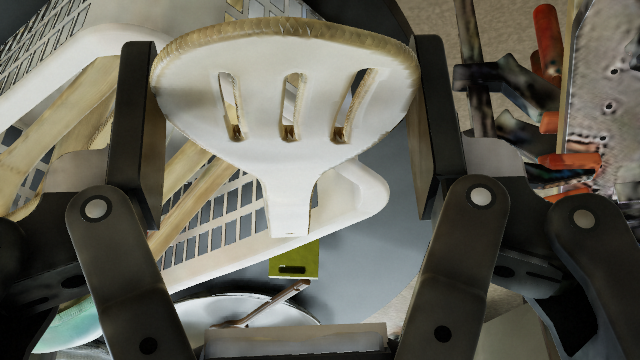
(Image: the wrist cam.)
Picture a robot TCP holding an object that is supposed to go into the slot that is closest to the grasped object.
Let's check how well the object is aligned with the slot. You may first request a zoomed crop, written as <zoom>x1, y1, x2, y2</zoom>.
<zoom>250, 200, 350, 300</zoom>
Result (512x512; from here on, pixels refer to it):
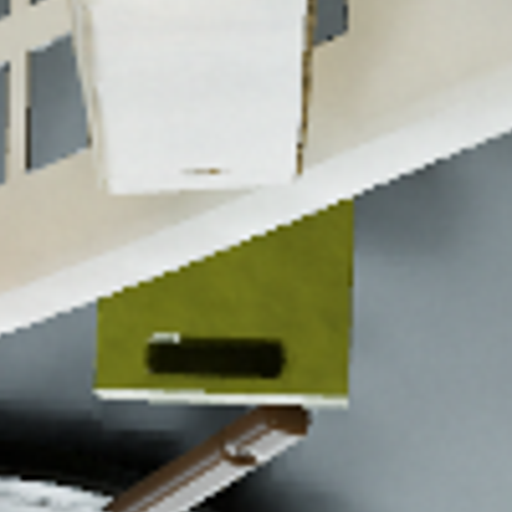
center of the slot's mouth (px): (215,356)
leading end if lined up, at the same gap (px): (174,253)
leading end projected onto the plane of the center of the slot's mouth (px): (230,297)
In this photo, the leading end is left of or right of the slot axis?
right
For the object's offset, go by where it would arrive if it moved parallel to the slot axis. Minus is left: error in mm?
2.6 mm
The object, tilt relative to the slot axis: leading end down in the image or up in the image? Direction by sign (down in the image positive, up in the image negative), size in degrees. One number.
1
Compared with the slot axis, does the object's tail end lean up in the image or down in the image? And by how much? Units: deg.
up, 1°
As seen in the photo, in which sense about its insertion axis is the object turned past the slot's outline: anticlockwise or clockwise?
anticlockwise
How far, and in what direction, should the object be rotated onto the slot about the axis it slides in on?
5 degrees clockwise
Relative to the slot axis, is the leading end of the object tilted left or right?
left
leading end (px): (197,164)
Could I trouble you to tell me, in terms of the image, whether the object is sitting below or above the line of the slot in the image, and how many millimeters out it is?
Above, 10.4 mm
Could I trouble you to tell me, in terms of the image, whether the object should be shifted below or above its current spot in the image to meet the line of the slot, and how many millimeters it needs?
Below, 10.4 mm
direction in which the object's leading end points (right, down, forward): [-0.05, 0.19, 0.98]
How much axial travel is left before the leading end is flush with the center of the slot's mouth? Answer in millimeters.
Can't tell exactly when looking along the axis: about 162 to 227 mm. A look from the side would settle it.
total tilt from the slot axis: 2°
